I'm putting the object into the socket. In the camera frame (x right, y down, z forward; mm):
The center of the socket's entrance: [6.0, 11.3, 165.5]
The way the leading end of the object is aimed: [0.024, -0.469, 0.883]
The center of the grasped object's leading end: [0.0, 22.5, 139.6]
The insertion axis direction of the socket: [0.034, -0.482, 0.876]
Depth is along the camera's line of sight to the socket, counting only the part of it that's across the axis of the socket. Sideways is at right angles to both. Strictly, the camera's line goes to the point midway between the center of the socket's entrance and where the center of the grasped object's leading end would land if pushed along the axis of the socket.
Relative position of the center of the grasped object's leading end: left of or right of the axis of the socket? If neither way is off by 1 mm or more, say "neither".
Left

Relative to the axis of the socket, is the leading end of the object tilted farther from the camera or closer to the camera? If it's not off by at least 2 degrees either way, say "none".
none

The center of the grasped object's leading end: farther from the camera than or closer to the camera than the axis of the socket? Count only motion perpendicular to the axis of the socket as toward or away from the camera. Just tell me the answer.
Closer

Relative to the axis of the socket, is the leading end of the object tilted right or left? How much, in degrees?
Left, 1 degree
